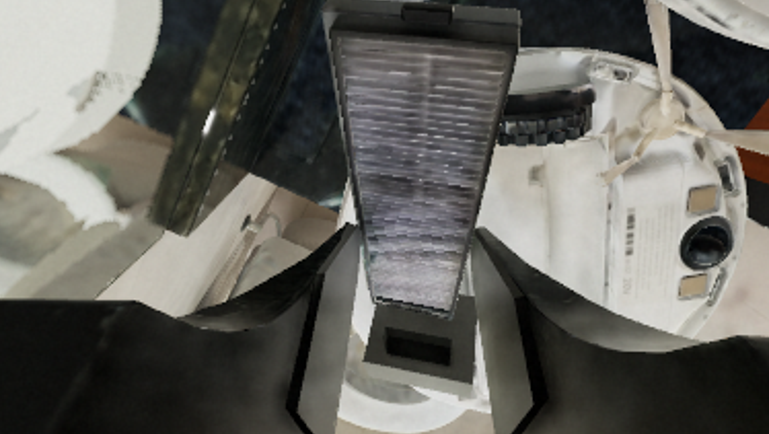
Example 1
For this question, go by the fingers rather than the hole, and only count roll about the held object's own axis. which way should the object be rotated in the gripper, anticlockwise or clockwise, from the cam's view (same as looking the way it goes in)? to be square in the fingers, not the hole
anticlockwise
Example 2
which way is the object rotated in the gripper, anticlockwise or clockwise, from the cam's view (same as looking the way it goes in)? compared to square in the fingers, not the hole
clockwise
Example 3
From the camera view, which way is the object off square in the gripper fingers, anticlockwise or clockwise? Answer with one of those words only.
clockwise
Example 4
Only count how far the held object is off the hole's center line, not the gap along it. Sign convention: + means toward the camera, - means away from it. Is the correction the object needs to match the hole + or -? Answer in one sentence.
The correction is -.
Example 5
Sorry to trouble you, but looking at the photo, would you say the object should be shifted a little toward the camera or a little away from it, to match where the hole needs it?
away
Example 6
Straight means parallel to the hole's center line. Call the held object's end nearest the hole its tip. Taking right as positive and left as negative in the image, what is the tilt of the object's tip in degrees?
-3°
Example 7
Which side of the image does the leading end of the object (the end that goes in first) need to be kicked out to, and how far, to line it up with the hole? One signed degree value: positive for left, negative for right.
-3°
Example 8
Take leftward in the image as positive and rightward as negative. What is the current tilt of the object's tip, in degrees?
3°
